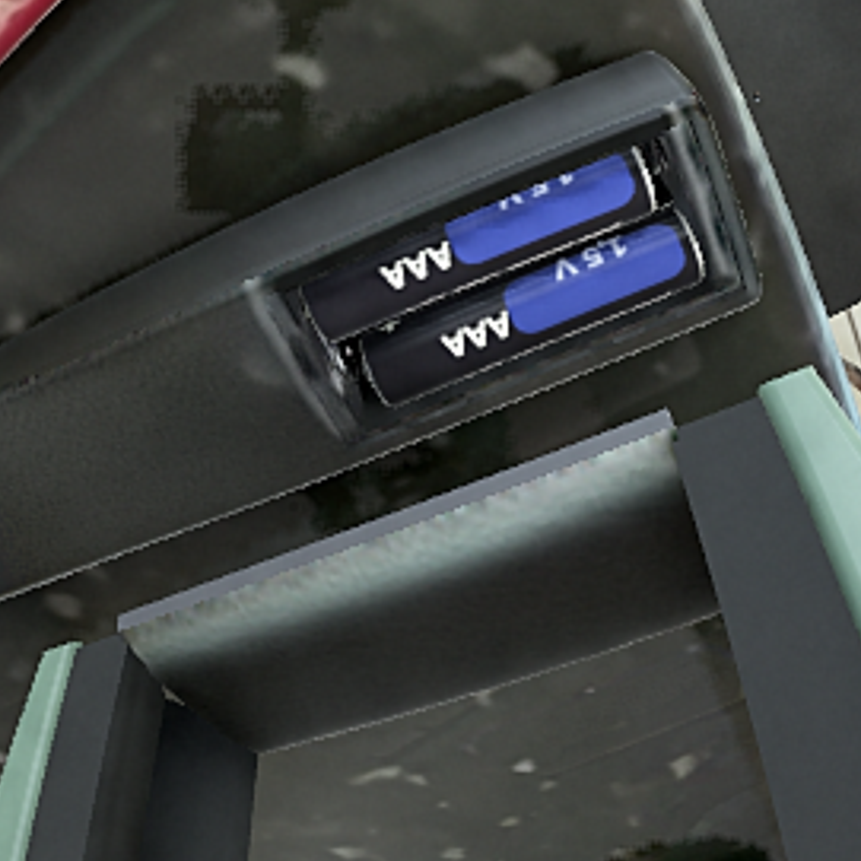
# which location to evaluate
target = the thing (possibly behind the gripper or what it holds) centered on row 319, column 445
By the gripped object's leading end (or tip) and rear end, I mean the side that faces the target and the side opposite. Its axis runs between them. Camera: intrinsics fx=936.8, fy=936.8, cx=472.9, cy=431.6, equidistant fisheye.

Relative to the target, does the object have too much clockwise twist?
No.
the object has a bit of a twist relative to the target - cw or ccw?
ccw
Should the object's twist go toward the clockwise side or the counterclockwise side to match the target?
clockwise
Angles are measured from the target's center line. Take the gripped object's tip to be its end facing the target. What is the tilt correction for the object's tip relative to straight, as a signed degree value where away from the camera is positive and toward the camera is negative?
+10°
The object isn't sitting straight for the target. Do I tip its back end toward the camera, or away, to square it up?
Toward
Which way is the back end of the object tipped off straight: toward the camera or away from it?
The back end is tipped away from the camera.
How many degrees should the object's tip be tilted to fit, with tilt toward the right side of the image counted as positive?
-3°
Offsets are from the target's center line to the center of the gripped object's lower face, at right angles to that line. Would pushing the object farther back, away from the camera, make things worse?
Yes
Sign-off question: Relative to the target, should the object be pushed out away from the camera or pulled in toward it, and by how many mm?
In toward the camera, 12.2 mm
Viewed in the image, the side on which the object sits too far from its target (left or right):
Left
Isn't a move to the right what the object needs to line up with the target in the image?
Yes
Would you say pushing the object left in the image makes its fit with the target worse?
Yes
